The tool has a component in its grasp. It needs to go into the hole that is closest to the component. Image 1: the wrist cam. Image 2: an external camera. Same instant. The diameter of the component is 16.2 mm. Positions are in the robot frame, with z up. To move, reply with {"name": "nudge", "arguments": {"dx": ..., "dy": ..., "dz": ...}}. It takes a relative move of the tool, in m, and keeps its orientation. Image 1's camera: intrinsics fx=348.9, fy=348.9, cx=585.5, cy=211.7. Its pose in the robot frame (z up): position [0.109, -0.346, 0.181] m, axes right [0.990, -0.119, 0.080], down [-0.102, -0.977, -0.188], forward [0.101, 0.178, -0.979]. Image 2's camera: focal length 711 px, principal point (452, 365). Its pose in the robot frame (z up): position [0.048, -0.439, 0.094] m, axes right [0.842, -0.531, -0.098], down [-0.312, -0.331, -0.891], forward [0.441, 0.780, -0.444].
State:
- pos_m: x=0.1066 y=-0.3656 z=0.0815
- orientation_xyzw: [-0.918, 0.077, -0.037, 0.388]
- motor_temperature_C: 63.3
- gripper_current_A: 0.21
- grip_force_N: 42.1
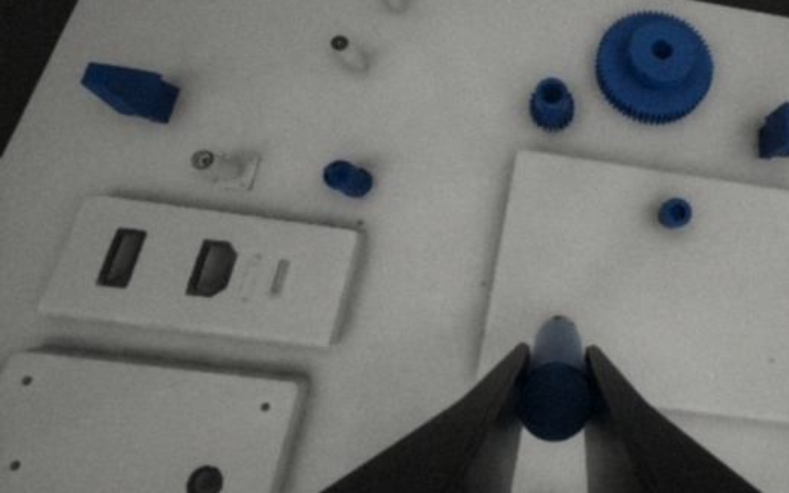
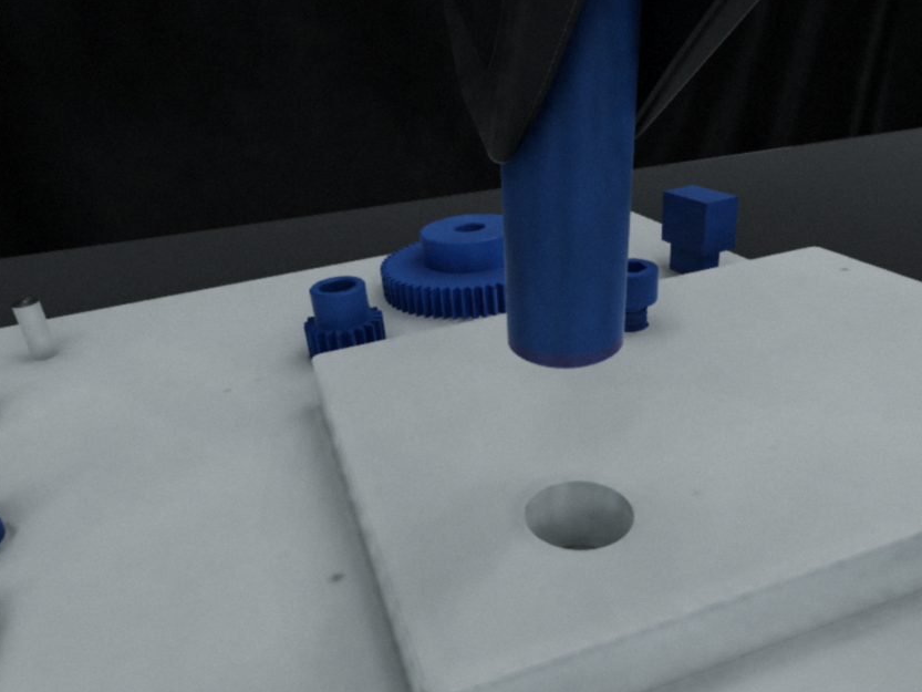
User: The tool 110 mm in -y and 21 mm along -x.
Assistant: {"name": "nudge", "arguments": {"dx": -0.0210, "dy": -0.1100, "dz": 0.0000}}
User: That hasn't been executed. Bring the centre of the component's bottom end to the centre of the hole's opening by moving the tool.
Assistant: {"name": "nudge", "arguments": {"dx": -0.0001, "dy": -0.0021, "dz": -0.0290}}
